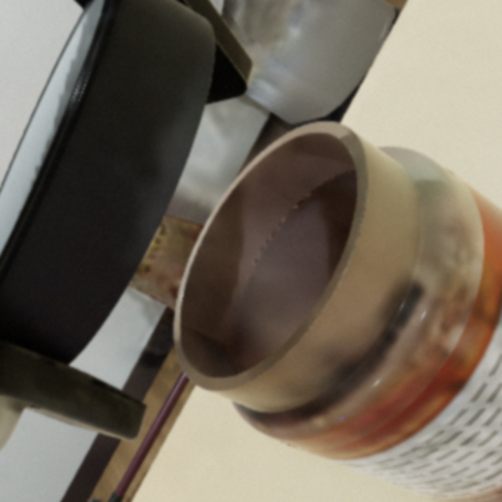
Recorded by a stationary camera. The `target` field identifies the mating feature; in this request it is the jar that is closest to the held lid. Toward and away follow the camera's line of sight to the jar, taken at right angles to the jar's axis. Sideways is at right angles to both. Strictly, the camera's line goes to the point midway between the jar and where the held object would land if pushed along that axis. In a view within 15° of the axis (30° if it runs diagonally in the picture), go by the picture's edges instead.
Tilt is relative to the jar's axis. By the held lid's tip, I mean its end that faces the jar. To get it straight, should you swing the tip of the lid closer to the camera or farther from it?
farther
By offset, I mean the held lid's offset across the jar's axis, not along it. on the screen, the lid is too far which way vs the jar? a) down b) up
a
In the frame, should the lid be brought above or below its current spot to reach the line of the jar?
Above
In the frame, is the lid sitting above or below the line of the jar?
Below
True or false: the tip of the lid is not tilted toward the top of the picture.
False
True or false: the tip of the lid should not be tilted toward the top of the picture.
True
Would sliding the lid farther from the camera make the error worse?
No
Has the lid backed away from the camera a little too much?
No
